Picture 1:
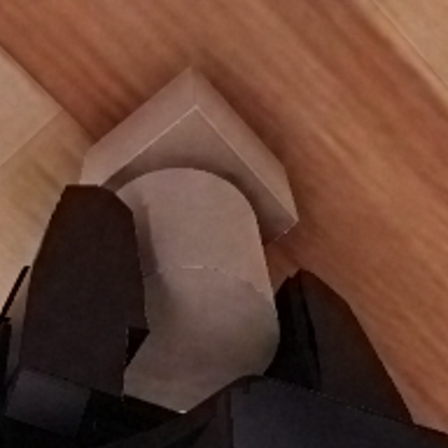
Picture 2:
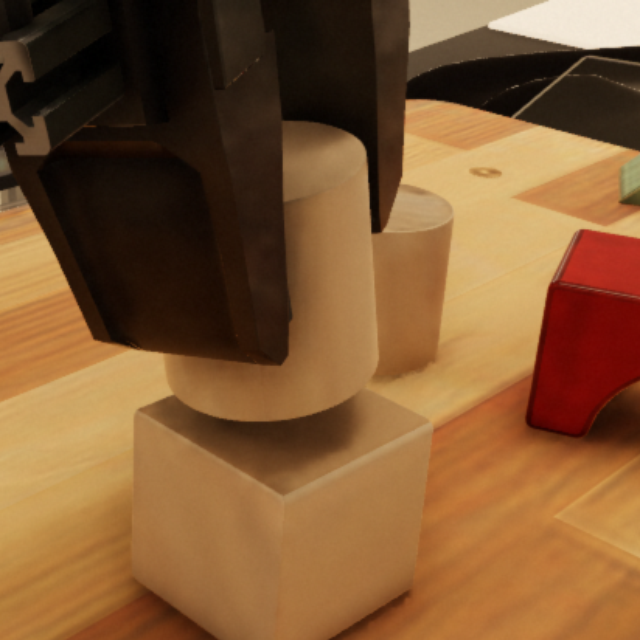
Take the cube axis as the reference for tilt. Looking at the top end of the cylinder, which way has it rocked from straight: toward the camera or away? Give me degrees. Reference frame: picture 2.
Toward the camera, 4°
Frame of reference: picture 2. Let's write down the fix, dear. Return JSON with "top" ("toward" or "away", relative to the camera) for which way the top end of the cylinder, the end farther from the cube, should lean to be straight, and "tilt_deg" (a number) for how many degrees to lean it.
{"top": "away", "tilt_deg": 4}
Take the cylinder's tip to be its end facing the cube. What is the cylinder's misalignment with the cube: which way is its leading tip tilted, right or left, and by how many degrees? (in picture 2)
Right, 8 degrees
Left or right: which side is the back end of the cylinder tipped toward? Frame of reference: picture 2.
Left
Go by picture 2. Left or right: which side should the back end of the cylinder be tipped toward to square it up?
Right
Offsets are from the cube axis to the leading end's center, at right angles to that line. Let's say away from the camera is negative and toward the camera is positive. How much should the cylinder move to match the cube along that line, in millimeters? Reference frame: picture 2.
+1.8 mm
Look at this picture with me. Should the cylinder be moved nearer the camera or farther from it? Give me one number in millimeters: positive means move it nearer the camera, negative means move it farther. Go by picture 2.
+1.8 mm
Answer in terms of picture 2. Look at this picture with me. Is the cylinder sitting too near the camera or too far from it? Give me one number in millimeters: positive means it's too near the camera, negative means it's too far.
-1.8 mm
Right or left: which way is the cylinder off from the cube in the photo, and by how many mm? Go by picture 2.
Left, 2.0 mm
